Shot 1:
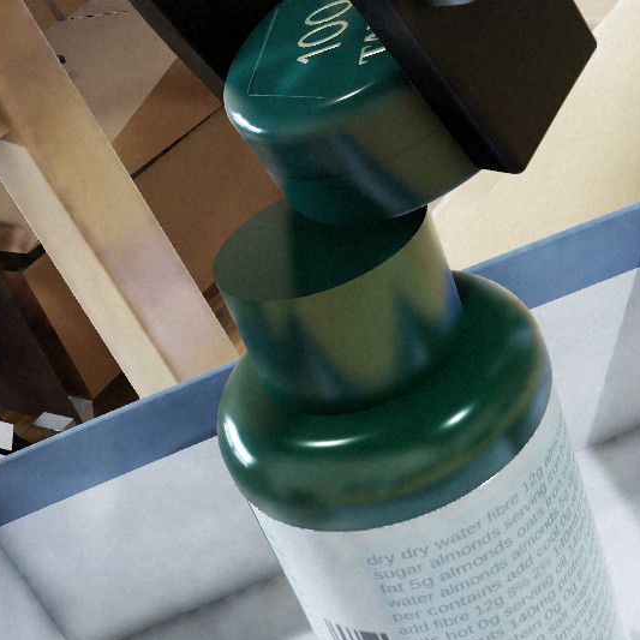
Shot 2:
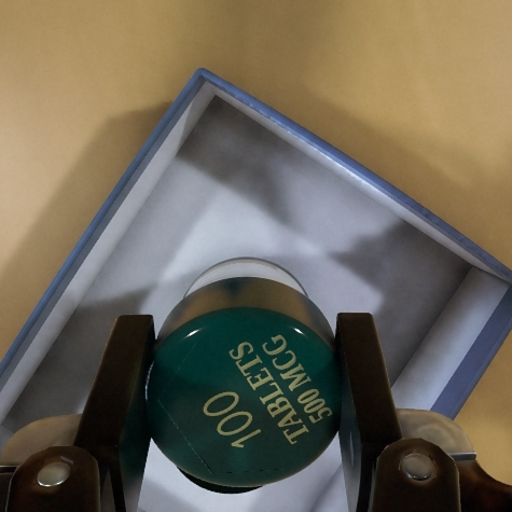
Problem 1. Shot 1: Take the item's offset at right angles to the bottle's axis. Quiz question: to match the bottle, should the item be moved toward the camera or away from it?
Toward it

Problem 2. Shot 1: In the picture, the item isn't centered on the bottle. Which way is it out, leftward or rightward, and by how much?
Rightward, 17 mm

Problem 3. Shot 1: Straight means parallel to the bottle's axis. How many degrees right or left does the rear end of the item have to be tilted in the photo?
11° right.

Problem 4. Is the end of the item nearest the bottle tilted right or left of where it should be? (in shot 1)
right

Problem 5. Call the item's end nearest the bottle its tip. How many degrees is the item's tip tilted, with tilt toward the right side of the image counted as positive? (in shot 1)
11°

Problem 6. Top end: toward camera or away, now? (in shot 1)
toward
